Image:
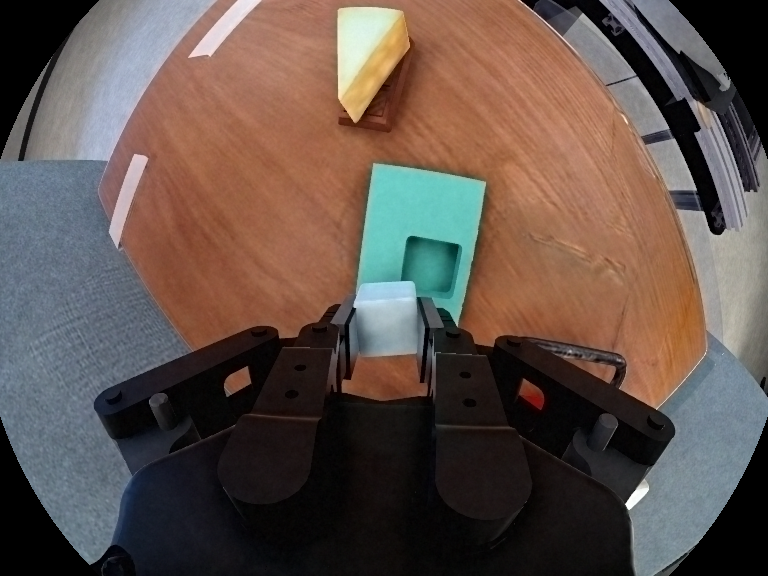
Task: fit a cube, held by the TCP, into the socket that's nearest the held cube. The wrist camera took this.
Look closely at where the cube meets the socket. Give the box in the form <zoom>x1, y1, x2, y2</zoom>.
<zoom>260, 190, 500, 430</zoom>
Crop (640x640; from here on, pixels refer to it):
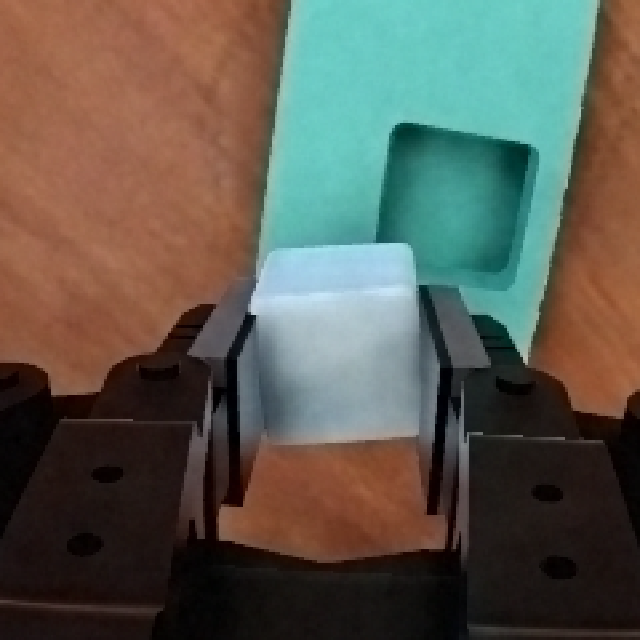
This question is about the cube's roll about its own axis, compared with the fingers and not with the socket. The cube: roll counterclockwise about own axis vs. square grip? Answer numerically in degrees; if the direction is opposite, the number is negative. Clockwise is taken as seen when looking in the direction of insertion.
+6
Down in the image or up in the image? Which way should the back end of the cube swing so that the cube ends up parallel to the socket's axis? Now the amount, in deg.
Up, 1°
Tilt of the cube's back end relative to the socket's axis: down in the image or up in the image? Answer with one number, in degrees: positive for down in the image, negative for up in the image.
+1
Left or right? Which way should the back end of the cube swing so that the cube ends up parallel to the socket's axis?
Left
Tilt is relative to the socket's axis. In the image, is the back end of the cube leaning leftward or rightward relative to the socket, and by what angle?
Rightward, 5°
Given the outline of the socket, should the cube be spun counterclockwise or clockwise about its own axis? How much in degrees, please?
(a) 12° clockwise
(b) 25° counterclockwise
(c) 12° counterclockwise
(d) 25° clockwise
a
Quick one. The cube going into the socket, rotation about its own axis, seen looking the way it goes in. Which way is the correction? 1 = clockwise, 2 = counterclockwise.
1
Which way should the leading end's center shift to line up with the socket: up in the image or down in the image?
Up
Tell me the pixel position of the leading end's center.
(344, 316)
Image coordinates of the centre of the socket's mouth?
(454, 209)
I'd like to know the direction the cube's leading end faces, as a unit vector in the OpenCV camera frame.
[0.04, -0.28, 0.96]
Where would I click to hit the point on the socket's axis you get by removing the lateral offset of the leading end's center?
(459, 236)
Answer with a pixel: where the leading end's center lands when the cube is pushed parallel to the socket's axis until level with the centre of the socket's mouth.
(356, 278)
